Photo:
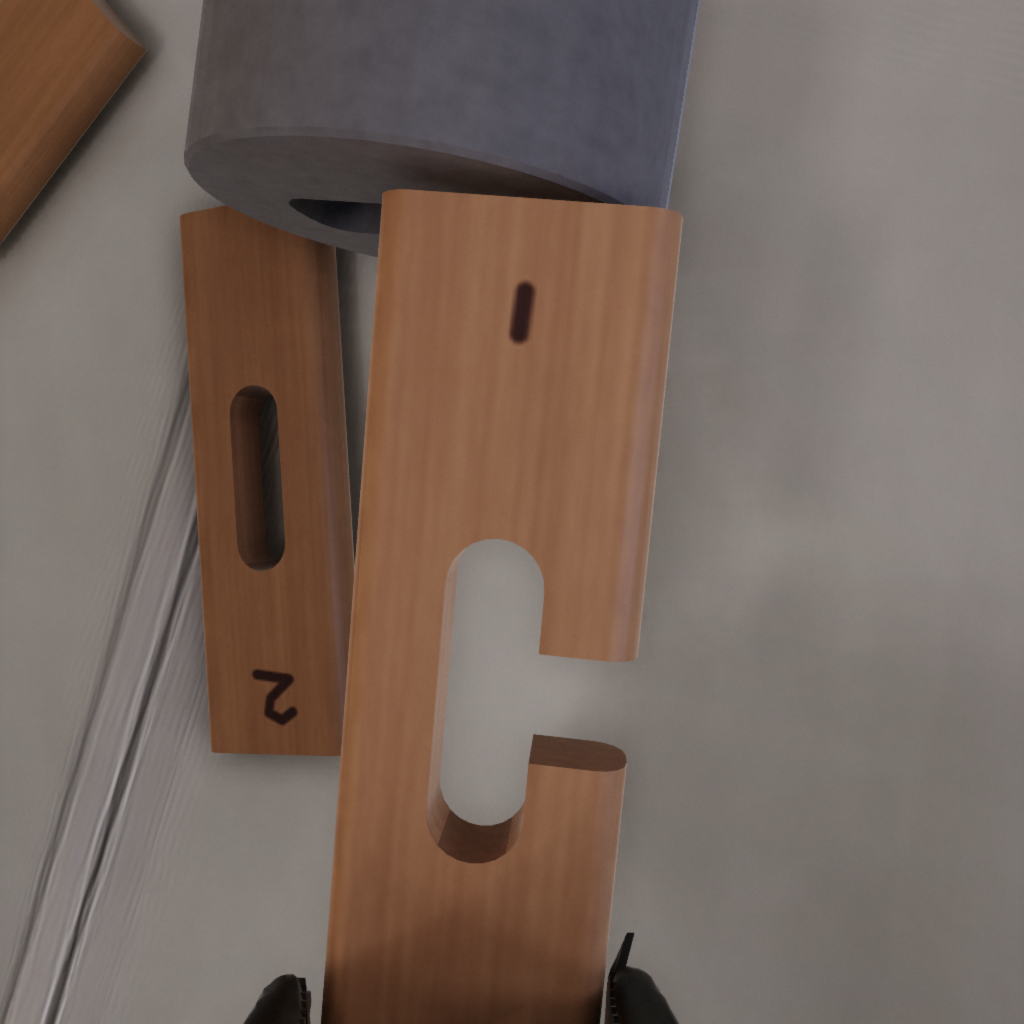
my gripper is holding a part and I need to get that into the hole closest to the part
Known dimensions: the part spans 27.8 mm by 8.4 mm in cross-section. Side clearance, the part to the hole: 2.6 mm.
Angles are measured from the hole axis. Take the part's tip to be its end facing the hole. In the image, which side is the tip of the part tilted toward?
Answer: Left

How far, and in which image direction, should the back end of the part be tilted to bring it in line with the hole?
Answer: 4° to the left

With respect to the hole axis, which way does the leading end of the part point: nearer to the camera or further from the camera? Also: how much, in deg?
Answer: nearer, 1 degree

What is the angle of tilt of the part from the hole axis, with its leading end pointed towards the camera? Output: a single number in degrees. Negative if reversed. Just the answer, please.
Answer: +1

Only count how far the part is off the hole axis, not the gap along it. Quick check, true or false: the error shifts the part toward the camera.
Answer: True

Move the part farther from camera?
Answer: Yes

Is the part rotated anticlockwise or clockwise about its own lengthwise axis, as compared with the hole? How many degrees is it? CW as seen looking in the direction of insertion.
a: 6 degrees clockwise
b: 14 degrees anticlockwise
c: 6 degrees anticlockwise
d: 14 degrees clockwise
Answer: d

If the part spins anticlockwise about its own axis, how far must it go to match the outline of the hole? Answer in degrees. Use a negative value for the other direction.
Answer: +14

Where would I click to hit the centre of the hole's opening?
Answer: [428, 223]

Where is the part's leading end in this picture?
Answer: [531, 209]

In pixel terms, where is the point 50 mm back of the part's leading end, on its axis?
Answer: [485, 730]

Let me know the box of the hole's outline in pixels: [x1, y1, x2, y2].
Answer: [288, 198, 569, 246]

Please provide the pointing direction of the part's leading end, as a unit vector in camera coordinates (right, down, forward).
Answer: [0.09, -0.99, -0.09]

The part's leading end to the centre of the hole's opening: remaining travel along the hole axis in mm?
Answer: 2 mm

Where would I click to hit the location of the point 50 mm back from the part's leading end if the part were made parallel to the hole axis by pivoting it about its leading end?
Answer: [454, 731]

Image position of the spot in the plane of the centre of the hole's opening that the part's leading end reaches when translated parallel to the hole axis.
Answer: [535, 186]
